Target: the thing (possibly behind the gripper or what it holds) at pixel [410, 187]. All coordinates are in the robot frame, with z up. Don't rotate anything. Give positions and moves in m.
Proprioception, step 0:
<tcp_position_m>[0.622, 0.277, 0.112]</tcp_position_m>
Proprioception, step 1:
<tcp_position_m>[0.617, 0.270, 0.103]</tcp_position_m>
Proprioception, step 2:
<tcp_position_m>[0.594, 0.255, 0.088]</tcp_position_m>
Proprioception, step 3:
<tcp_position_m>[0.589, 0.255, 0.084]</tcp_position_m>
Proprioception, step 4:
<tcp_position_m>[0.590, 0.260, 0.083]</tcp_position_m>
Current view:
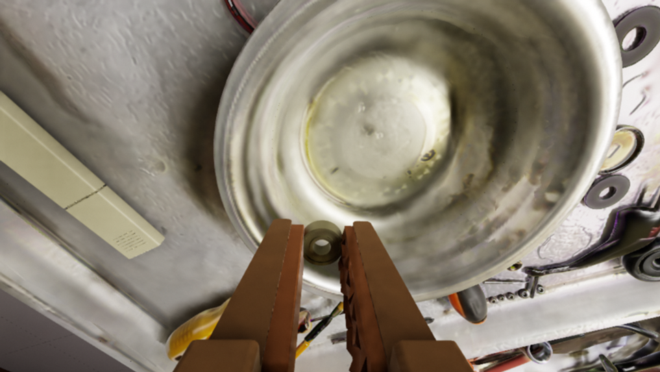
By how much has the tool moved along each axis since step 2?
[-0.004, 0.005, -0.005]
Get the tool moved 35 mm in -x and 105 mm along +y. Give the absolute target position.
[0.555, 0.365, 0.083]
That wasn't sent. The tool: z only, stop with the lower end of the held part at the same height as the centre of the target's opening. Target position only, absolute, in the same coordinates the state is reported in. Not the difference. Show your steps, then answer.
Now at [0.590, 0.260, 0.083]
Move by [0.000, 0.000, -0.034]
x: 0.590 + 0.000 = 0.590
y: 0.260 + 0.000 = 0.260
z: 0.083 - 0.034 = 0.049
Answer: [0.590, 0.260, 0.049]
